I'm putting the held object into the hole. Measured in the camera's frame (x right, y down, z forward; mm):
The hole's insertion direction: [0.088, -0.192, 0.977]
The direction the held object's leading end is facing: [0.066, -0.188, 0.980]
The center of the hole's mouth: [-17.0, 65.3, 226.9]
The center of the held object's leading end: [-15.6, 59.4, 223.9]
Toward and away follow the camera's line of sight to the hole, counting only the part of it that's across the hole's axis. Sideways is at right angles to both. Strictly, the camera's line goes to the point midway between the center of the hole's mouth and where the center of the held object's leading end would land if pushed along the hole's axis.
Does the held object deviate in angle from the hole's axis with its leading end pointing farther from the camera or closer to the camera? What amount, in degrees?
1 degree farther

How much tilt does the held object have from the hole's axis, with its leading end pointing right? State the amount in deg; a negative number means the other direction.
-1

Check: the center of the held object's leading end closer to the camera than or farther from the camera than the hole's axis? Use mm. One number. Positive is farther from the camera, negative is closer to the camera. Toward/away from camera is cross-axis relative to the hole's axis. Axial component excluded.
-6.6
